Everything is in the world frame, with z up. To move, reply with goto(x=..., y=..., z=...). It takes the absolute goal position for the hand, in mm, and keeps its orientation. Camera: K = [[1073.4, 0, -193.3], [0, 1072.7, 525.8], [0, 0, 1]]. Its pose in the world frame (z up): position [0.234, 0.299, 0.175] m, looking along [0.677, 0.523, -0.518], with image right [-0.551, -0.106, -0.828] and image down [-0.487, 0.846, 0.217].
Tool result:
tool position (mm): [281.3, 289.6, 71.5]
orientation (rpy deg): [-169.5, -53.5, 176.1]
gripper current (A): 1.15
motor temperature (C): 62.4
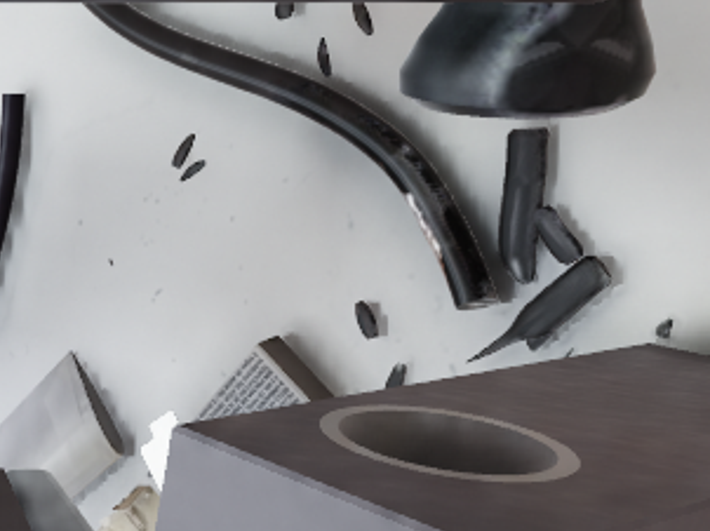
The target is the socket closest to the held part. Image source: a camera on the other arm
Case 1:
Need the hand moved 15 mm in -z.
goto(x=281.3, y=289.6, z=56.5)

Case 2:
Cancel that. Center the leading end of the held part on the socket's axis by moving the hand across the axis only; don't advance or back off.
goto(x=281.4, y=289.6, z=67.2)
